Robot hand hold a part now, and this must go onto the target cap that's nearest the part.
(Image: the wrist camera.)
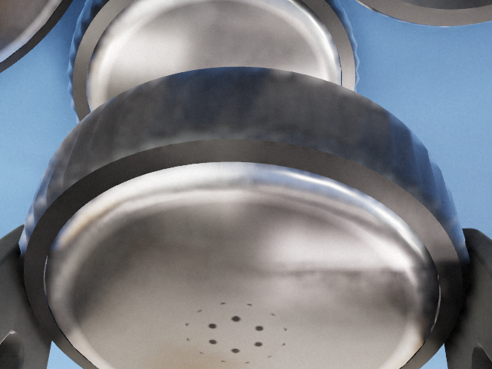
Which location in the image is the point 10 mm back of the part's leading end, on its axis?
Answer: [237, 293]
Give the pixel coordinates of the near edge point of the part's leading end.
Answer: [222, 62]
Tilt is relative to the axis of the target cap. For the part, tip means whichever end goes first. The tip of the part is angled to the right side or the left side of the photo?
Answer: It is angled to the right side.
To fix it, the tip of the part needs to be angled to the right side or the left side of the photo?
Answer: It needs to be angled to the left side.
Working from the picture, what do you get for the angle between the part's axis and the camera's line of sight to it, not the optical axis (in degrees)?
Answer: 46
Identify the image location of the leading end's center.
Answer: [239, 237]
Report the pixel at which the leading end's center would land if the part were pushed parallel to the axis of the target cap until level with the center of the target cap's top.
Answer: [223, 105]
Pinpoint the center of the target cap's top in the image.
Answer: [215, 107]
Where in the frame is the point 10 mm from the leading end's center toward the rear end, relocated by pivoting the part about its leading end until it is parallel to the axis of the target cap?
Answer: [245, 292]
